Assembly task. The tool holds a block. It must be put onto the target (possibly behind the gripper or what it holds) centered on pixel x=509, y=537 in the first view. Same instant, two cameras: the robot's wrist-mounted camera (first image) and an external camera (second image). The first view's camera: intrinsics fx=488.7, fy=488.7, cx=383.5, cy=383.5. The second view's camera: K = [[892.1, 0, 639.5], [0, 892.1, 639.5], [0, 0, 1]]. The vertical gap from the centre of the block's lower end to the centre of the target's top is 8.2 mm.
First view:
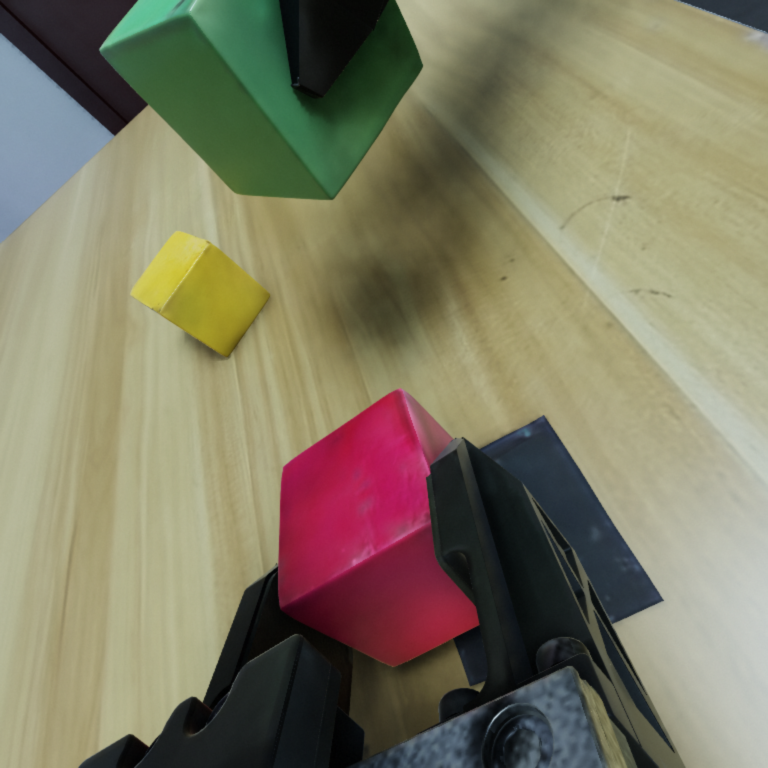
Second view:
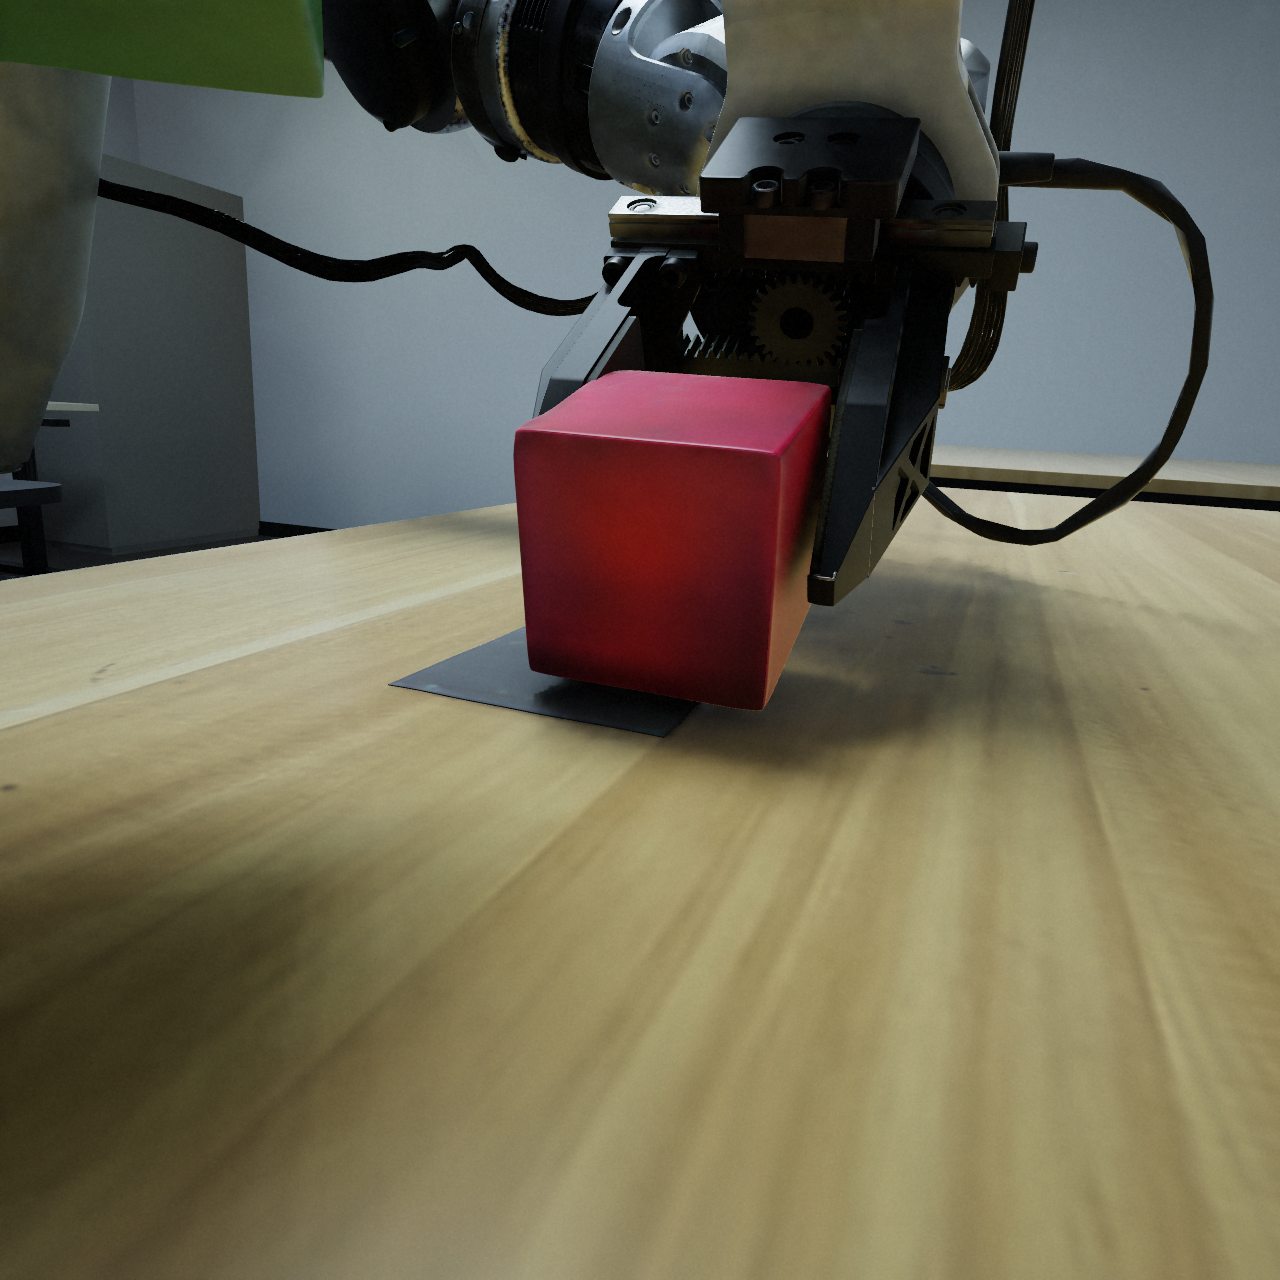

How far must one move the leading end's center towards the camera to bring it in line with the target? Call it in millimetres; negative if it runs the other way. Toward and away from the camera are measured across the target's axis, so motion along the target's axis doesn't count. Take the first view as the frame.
10.2
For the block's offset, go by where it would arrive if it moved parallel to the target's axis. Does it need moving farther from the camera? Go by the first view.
No.
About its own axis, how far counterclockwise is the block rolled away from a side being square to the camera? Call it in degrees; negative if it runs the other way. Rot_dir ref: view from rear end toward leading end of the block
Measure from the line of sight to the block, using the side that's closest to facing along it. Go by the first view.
-31
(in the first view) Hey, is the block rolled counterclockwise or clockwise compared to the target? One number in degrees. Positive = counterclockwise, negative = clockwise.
1
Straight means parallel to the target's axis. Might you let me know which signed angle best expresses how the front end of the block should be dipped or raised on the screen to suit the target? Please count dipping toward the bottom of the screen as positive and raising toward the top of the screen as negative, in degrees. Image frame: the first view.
-8°
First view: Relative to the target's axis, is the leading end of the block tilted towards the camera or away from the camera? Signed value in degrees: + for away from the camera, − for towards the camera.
-13
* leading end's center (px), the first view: (443, 560)
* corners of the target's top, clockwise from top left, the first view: (400, 491), (542, 410), (666, 602), (469, 688)
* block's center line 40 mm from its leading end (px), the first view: (346, 484)
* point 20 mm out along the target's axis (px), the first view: (482, 519)
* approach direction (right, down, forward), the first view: [0.50, 0.44, 0.74]
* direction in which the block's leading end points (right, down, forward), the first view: [0.58, 0.60, 0.54]
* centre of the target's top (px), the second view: (588, 667)
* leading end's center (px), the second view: (679, 635)
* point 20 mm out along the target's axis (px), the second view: (592, 557)
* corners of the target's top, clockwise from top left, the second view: (380, 686), (535, 620), (757, 651), (668, 737)
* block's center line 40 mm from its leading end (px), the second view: (680, 403)
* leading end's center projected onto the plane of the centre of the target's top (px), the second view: (676, 680)
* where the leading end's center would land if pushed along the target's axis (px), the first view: (455, 565)
